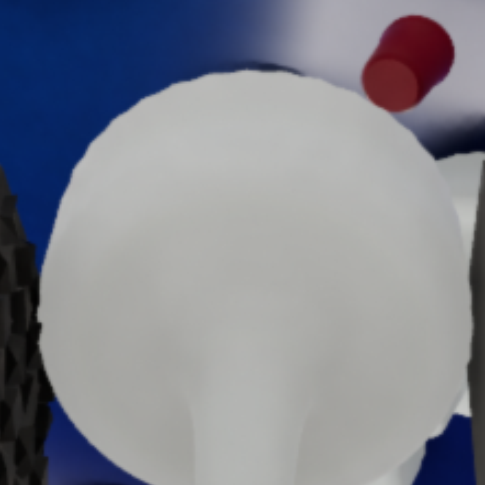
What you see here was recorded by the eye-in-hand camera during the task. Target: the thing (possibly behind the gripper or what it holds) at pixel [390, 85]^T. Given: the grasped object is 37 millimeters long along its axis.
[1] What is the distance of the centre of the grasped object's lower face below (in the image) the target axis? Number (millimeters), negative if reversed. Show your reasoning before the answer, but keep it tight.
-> Leading end at (257, 250), target at (390, 85)
Gap along the axis ≈ 36.5 mm
Pushed straight on, it lands at (387, 82)
Its miss has a component of 2.2 px toward the top of the picture
Scale that way ≈ 8.95 px/mm
Offset = 2.2 / 8.95 = 0.2 mm
So: -0.2
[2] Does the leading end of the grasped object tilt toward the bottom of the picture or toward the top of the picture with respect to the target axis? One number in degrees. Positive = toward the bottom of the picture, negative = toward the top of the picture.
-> -2
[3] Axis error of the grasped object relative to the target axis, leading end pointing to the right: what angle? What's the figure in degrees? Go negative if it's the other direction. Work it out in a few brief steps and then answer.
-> Leading end at (257, 250)
20 mm back along its center line: (249, 401)
If it were straight, that would be at (155, 381)
The difference has a component of 89.4 px to the right
At about 13.38 px/mm, that's 89.4 / 13.38 = 6.7 mm
Its rear end leans asin(6.7 / 20) = 20° that way, so its leading end points to the left
So: -20
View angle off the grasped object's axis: 32 degrees
